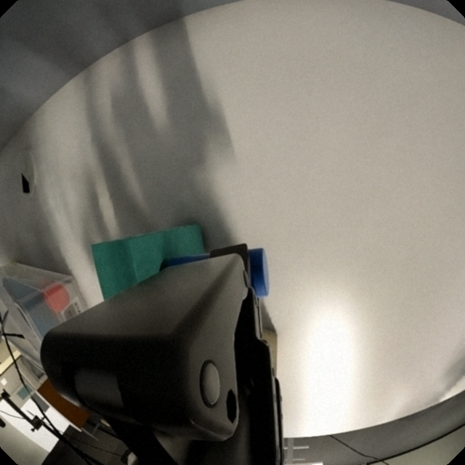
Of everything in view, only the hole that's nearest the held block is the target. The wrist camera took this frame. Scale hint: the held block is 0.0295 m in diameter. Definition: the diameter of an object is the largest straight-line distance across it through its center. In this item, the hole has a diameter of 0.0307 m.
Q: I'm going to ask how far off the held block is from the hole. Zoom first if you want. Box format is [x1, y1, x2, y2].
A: [150, 200, 320, 370]
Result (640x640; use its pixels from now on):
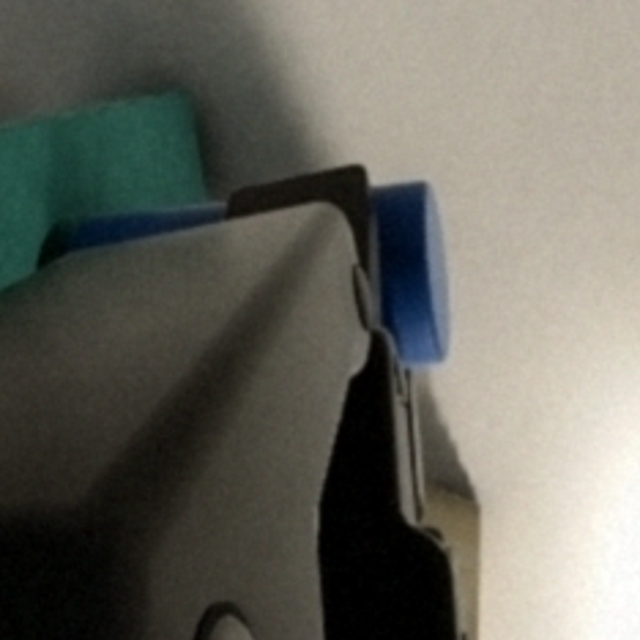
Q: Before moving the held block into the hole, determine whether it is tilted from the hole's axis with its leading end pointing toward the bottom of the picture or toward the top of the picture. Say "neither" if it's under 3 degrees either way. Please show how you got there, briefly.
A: Leading end at (100, 297)
50 mm back along its center line: (377, 277)
If it were straight, that would be at (377, 277)
The difference has a component of 0.1 px toward the bottom of the picture
At about 6.21 px/mm, that's 0.1 / 6.21 = 0.0 mm
Its rear end leans asin(0.0 / 50) = 0° that way
Answer: neither
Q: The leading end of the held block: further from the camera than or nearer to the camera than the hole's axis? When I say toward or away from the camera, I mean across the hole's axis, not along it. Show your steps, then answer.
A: Leading end at (100, 297), hole at (82, 299)
Gap along the axis ≈ 2.6 mm
Pushed straight in, it lands at (88, 298)
Its miss has a component of 6.1 px further from the camera
Scale that way ≈ 2.81 px/mm
Offset = 6.1 / 2.81 = 2.2 mm
Answer: Further
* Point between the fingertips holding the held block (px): (327, 274)
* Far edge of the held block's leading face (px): (137, 295)
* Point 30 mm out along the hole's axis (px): (239, 289)
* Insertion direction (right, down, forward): [-0.96, 0.13, 0.24]
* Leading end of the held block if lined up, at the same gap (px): (94, 298)
